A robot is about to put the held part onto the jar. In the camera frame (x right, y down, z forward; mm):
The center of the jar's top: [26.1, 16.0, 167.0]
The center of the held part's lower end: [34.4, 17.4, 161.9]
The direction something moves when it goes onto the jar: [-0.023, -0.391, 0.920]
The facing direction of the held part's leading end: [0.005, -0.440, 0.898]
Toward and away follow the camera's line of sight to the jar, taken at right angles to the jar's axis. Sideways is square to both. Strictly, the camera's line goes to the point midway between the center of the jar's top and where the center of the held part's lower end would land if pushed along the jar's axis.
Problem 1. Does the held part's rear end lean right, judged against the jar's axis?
No
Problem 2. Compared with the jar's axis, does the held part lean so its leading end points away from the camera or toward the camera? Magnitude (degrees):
Toward, 2°
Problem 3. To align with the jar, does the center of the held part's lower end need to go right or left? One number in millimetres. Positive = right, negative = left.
-8
